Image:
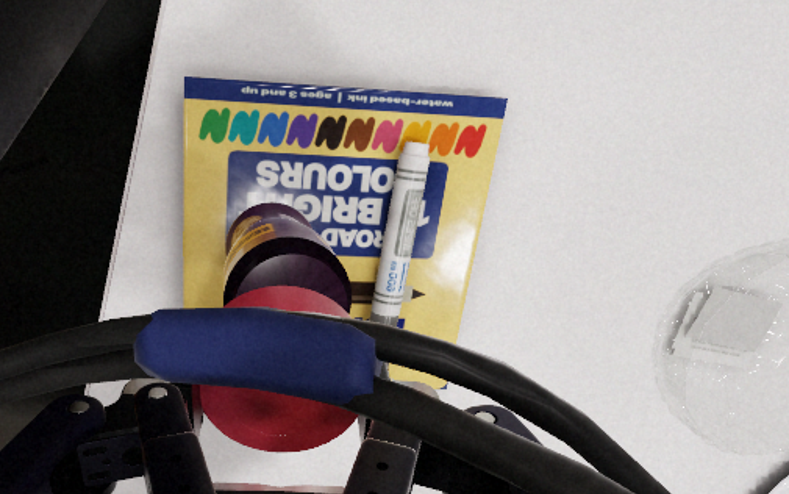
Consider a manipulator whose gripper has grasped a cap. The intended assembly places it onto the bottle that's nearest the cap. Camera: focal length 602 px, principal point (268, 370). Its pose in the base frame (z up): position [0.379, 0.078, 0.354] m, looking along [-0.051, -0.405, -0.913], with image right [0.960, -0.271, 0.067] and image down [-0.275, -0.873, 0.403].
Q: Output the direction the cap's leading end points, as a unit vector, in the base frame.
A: [0.16, 0.21, -0.96]
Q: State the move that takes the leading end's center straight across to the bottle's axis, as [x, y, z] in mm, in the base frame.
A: [6.6, 0.7, 0.0]
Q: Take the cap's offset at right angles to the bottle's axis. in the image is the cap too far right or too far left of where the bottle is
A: too far left
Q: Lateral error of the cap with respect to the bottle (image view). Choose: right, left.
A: Left
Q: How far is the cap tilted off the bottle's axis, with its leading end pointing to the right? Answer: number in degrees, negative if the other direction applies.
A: 9
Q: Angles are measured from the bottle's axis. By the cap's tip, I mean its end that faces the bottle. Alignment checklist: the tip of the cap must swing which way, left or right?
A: left
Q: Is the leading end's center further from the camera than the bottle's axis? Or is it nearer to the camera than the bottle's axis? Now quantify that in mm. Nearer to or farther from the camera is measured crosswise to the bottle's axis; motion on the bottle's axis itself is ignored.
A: further, 0.8 mm
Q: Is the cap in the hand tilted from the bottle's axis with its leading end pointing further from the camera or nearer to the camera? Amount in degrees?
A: nearer, 13°
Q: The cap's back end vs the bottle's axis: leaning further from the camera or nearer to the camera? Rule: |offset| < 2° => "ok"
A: further
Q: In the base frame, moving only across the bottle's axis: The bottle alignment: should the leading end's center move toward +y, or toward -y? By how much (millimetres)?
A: +y, 0.7 mm
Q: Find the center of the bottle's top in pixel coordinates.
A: (290, 311)
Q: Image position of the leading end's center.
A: (282, 353)
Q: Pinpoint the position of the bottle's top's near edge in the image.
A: (276, 255)
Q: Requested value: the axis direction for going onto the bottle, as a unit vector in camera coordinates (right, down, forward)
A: [-0.07, -0.40, 0.91]
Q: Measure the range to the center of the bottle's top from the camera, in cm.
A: 22.2 cm
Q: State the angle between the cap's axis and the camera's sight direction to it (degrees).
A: 37°
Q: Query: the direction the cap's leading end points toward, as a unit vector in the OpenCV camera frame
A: [0.03, -0.62, 0.79]
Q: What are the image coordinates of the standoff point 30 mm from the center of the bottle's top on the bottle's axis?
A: (300, 340)
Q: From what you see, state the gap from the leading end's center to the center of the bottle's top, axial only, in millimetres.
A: 34.9 mm
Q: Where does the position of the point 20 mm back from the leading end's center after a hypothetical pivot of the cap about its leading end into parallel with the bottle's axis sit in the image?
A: (288, 380)
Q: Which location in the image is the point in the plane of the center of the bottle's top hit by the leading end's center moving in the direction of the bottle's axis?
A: (274, 317)
